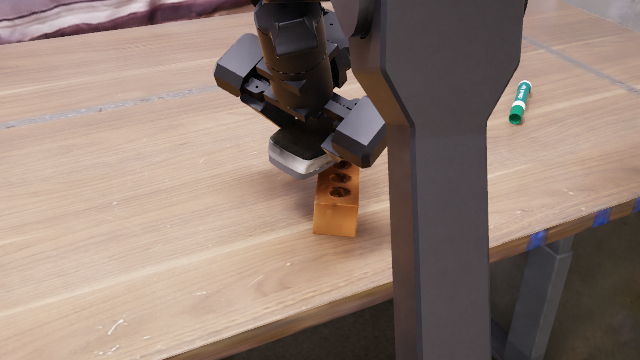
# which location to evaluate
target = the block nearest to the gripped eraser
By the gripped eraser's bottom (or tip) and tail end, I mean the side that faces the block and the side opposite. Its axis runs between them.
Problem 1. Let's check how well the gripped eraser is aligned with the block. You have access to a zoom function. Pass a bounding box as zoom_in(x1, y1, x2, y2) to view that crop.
zoom_in(230, 60, 410, 240)
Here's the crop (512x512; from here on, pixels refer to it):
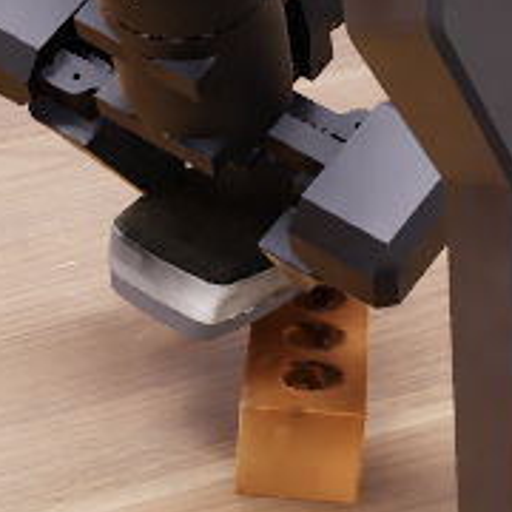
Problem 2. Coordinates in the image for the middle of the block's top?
(308, 336)
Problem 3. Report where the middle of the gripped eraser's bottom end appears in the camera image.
(234, 266)
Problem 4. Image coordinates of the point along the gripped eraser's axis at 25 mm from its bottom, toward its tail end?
(248, 209)
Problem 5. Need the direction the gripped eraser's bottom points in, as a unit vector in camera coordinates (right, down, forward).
[-0.22, 0.80, 0.55]
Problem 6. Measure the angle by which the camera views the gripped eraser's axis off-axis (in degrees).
58.2 degrees
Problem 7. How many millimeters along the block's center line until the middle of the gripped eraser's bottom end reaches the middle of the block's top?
23 mm
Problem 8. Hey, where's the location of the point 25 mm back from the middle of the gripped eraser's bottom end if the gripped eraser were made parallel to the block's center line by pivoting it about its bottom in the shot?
(237, 206)
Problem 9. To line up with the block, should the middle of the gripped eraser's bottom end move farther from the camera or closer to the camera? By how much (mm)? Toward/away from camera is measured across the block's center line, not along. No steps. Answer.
Closer, 8 mm
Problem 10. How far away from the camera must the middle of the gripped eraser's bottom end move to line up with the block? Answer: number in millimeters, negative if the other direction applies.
-8
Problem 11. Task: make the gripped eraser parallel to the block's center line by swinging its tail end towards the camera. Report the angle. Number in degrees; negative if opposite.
-2.8
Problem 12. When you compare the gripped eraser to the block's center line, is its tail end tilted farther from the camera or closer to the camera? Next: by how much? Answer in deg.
Closer, 2.8 degrees
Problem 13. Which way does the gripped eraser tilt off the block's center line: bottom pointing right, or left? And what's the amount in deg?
Left, 9.4 degrees
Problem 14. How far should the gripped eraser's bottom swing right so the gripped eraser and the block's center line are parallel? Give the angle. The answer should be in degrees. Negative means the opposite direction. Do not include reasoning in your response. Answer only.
9.4
